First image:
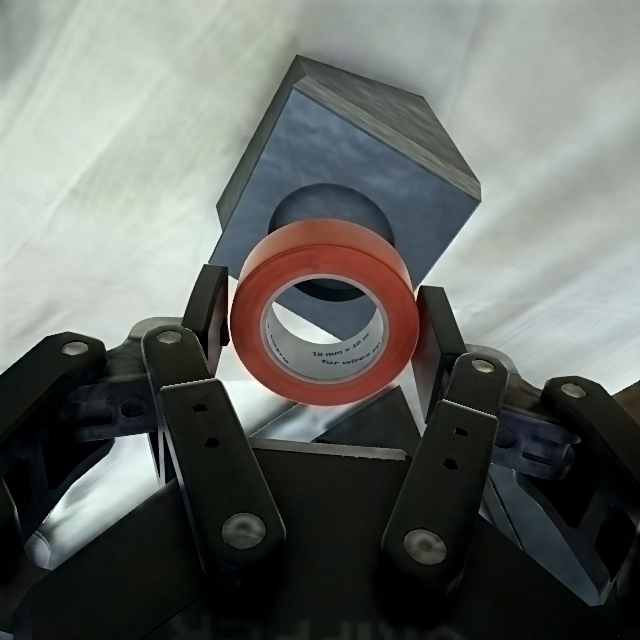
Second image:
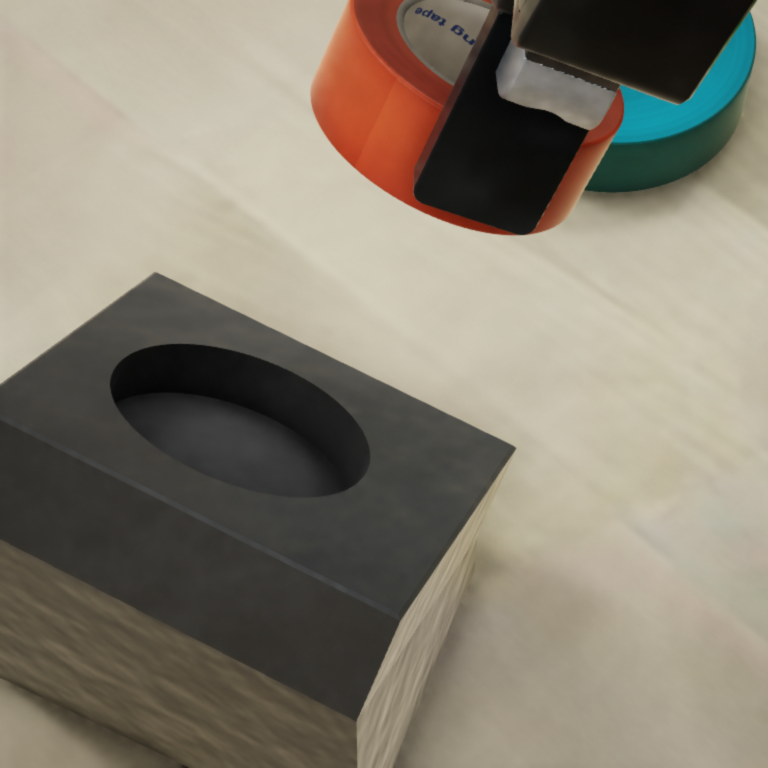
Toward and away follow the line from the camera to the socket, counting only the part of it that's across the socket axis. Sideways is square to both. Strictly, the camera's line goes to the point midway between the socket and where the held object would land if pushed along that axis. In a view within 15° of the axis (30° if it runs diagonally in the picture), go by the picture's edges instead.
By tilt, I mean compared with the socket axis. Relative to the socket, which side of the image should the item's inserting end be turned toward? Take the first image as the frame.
Right

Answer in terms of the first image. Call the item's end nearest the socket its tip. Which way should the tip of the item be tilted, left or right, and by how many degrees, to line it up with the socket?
Right, 10 degrees

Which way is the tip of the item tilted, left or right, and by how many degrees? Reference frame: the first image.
Left, 10 degrees

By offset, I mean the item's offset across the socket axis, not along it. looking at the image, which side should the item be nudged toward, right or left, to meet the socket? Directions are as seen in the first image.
left

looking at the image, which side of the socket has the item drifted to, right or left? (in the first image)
right

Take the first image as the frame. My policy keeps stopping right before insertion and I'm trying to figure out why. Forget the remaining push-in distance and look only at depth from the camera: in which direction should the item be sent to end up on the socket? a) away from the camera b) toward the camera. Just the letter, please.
a

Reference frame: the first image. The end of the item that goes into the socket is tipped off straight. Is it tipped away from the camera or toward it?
away

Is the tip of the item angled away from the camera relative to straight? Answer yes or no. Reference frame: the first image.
yes
